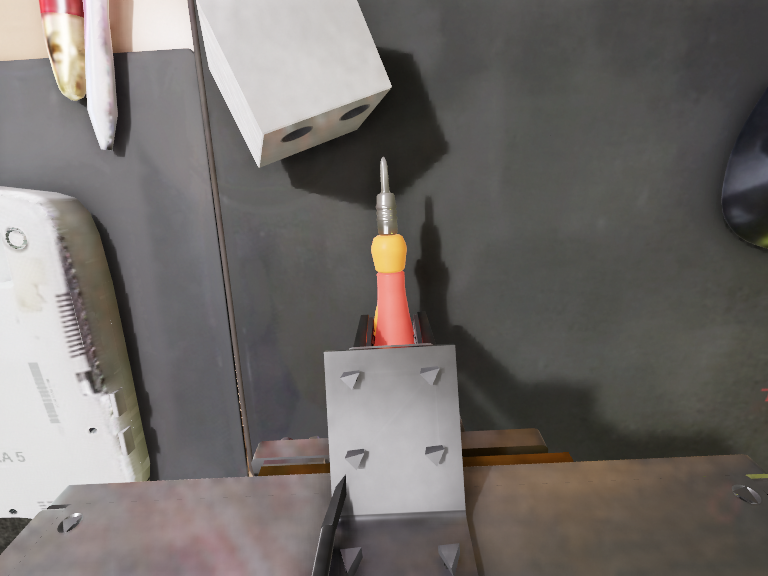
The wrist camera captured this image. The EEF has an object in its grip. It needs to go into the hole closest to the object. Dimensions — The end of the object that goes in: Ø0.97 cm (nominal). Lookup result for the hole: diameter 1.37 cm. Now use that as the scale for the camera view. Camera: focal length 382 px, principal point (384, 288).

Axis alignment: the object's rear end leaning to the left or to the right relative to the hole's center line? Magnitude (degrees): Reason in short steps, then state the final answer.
Leading end at (383, 156)
50 mm back along its center line: (390, 266)
If it were straight, that would be at (426, 257)
The difference has a component of 36.6 px to the left
At about 2.1 px/mm, that's 36.6 / 2.1 = 17.4 mm
Its rear end leans asin(17.4 / 50) = 20° that way, so its leading end points to the right
Final answer: Left, 20 deg

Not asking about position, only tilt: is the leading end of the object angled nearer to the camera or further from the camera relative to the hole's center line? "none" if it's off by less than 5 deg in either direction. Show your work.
If it were straight, the object would be seen about 85° from end-on
It's seen about 83° from end-on
Its rear end leans 85 - 83 = 2° nearer to the camera, so its leading end points further from the camera
Final answer: none
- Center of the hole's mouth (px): (354, 112)
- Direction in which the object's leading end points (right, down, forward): [-0.07, -0.98, -0.21]
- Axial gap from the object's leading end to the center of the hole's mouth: 22.1 mm
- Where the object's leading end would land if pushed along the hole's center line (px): (362, 108)
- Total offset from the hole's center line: 3.9 mm
